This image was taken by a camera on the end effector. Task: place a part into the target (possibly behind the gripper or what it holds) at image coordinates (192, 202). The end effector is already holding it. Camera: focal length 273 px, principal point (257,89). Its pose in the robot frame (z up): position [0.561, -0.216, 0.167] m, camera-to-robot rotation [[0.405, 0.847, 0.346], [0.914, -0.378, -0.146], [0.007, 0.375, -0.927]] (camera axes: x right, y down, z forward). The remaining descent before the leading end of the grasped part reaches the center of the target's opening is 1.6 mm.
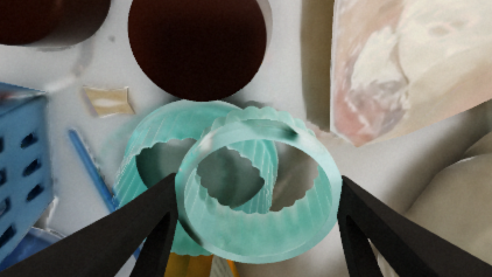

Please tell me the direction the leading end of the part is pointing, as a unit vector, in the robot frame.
[0.00, 0.00, -1.00]
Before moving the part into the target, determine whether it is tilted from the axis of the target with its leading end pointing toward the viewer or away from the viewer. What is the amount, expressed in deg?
0°
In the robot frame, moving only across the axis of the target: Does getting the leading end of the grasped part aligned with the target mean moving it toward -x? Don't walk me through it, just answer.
No
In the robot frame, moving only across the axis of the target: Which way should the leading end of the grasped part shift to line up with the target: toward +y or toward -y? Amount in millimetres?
-y, 40.6 mm
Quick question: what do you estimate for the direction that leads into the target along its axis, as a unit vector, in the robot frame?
[0.00, 0.00, -1.00]
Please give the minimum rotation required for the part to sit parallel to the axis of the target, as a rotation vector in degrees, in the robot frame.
[0, 0, 0]
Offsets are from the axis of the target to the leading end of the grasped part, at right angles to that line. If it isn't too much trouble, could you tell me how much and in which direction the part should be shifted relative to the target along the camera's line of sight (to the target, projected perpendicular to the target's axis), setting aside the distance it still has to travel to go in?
29.7 mm away from the camera
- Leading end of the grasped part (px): (257,165)
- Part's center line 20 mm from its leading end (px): (258,196)
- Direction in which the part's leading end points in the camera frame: [-0.01, -0.37, 0.93]
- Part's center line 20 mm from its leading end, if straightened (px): (258,196)
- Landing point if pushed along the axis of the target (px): (257,163)
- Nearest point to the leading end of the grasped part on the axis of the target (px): (191,205)
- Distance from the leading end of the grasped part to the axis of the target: 41.5 mm
